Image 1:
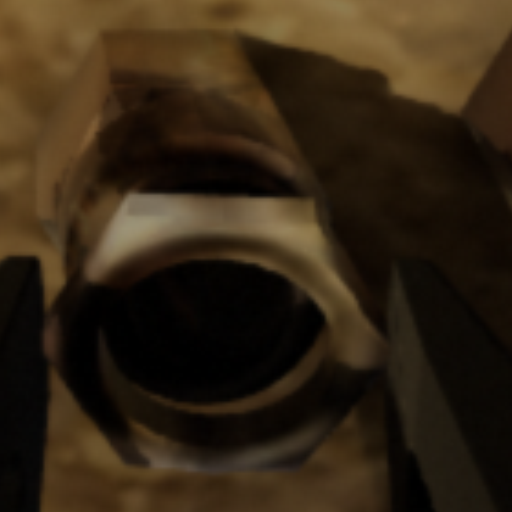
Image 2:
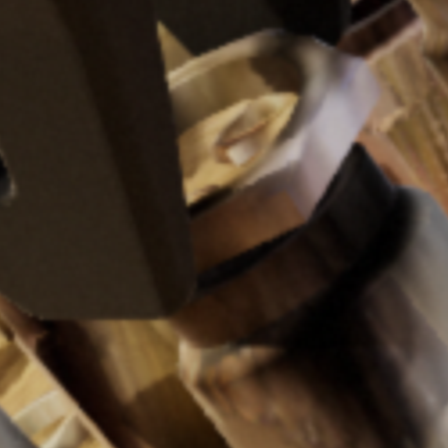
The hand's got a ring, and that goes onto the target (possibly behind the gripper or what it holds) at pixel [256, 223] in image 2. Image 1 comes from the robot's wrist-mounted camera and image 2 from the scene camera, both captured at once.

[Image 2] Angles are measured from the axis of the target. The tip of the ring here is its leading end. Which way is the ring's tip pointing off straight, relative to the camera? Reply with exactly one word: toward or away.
away

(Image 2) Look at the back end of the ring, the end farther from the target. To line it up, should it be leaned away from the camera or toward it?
Away

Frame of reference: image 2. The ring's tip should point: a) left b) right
b
